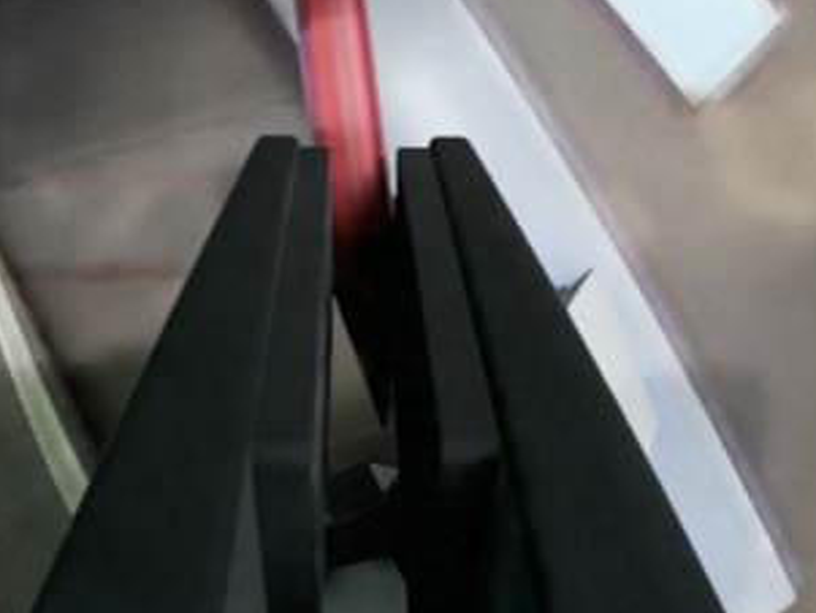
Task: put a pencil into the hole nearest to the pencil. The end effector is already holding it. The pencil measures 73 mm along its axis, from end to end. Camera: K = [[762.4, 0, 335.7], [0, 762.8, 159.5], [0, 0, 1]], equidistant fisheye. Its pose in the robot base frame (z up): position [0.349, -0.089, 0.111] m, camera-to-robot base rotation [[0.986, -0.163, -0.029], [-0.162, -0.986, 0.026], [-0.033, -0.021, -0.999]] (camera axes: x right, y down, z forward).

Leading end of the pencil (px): [384, 427]
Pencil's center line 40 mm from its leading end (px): [335, 41]
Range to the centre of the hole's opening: 7.4 cm
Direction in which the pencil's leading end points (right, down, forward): [0.13, 0.99, 0.04]
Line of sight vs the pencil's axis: 67°
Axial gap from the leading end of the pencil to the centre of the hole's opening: 0.0016 m
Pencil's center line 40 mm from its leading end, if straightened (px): [223, 79]
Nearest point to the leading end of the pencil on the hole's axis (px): [333, 480]
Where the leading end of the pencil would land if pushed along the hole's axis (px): [390, 440]
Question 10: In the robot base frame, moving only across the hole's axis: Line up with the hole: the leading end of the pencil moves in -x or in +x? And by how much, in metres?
-x, 0.0053 m
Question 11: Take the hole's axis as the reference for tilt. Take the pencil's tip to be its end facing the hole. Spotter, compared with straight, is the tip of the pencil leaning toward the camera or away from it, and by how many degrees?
Away from the camera, 7°
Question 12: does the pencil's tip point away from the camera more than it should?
yes
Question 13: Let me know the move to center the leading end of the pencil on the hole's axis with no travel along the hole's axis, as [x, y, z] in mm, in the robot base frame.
[-5.3, -1.5, 9.2]
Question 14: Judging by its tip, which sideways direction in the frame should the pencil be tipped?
Right
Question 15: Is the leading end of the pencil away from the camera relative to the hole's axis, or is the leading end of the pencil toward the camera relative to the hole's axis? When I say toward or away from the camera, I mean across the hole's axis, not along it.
Away
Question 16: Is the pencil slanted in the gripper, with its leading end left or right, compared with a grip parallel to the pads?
Right
